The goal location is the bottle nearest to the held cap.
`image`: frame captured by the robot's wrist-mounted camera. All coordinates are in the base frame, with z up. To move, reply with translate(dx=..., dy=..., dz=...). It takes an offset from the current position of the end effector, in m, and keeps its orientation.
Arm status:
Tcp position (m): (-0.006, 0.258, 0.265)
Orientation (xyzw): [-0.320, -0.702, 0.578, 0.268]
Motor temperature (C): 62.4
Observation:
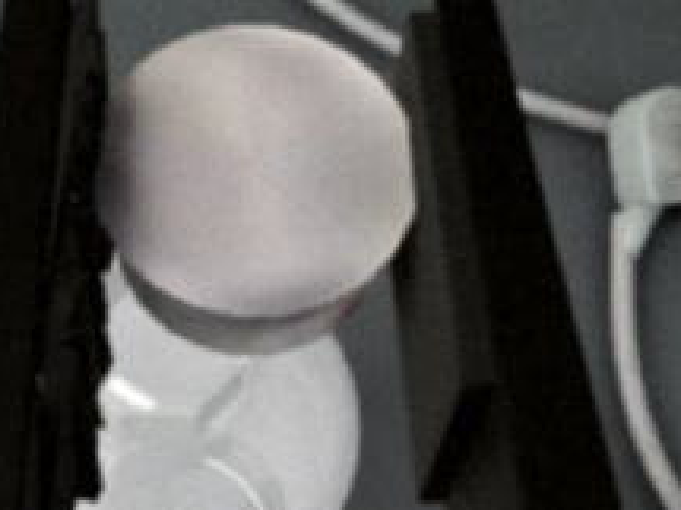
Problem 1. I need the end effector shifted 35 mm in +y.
translate(dx=0.000, dy=0.035, dz=0.000)
